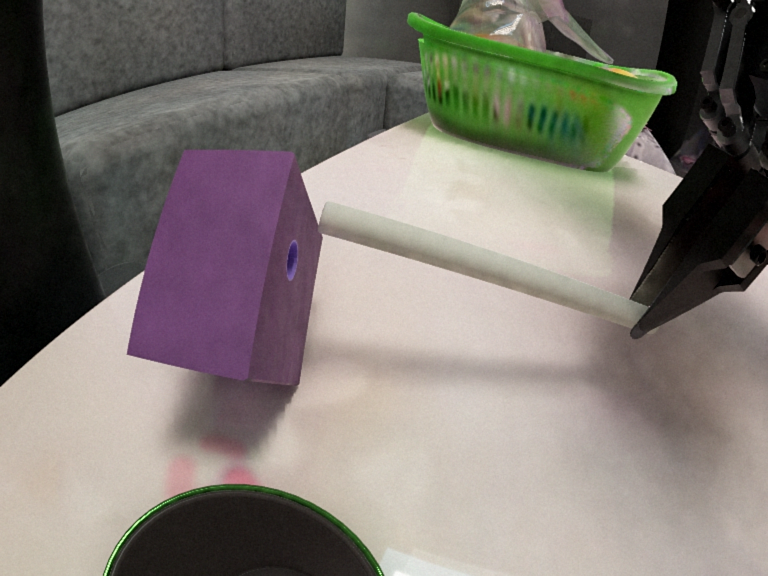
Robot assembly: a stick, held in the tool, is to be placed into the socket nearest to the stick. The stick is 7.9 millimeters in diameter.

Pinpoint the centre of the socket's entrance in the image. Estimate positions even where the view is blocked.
(292, 260)

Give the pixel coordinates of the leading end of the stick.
(322, 216)

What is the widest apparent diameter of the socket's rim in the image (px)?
38 px

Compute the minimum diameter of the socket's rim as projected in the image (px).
10 px

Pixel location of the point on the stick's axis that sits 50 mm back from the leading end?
(513, 273)

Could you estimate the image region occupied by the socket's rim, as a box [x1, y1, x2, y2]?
[287, 241, 297, 279]

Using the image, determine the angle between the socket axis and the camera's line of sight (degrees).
75.0°

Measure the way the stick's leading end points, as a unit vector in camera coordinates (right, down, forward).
[-0.96, -0.27, -0.11]

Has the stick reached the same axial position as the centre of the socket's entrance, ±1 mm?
no

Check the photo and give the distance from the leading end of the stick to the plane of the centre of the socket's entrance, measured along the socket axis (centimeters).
0.51 cm

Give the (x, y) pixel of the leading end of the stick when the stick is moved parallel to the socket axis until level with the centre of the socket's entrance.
(301, 214)

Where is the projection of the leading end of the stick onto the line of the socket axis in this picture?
(313, 262)

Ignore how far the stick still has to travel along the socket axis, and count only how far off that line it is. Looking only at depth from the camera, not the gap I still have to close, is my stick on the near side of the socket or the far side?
It's on the far side.

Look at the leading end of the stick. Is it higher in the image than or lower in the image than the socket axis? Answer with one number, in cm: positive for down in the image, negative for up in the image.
-1.09

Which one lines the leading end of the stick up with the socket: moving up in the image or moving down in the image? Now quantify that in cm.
down, 1.09 cm

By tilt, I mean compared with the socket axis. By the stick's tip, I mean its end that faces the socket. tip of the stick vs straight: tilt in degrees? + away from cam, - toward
-6.4°

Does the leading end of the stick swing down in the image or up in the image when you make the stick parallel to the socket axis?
down

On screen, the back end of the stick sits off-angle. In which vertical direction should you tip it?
Up
